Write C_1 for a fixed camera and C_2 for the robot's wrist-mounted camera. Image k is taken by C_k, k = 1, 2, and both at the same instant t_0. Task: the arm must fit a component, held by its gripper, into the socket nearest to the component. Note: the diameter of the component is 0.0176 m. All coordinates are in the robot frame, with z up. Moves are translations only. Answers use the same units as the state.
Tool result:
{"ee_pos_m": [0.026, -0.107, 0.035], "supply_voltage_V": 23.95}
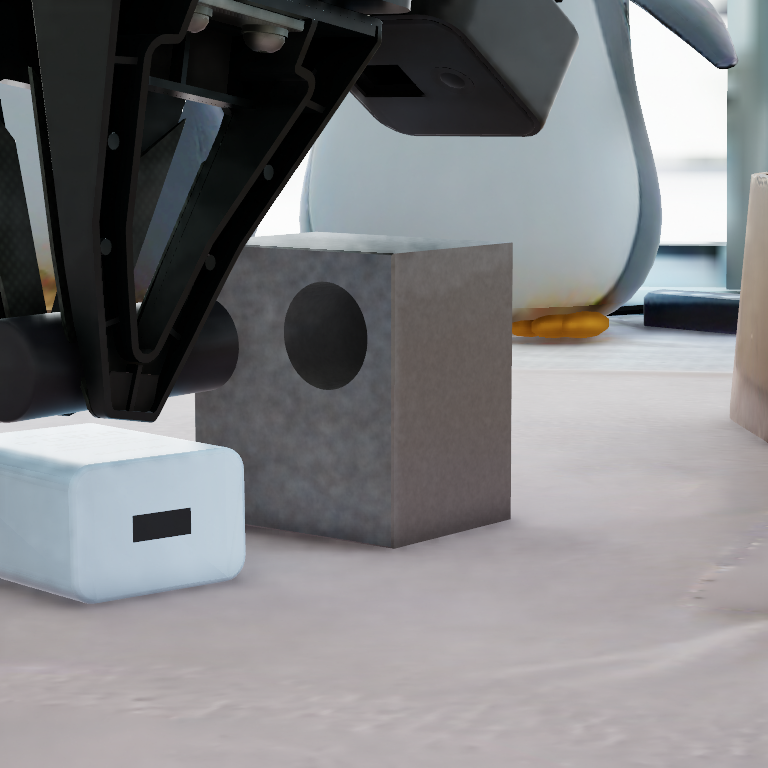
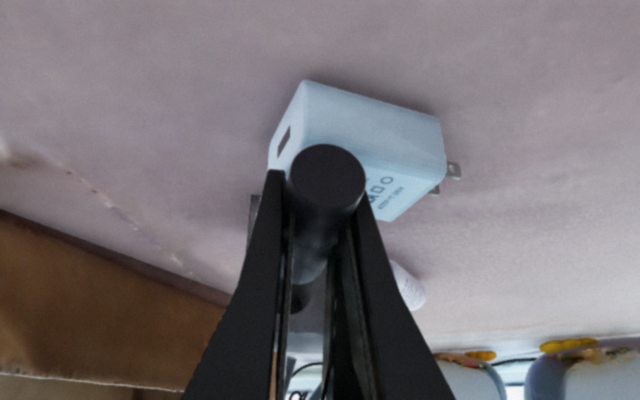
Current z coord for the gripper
0.035

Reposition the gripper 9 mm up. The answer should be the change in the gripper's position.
[0.000, 0.000, 0.009]
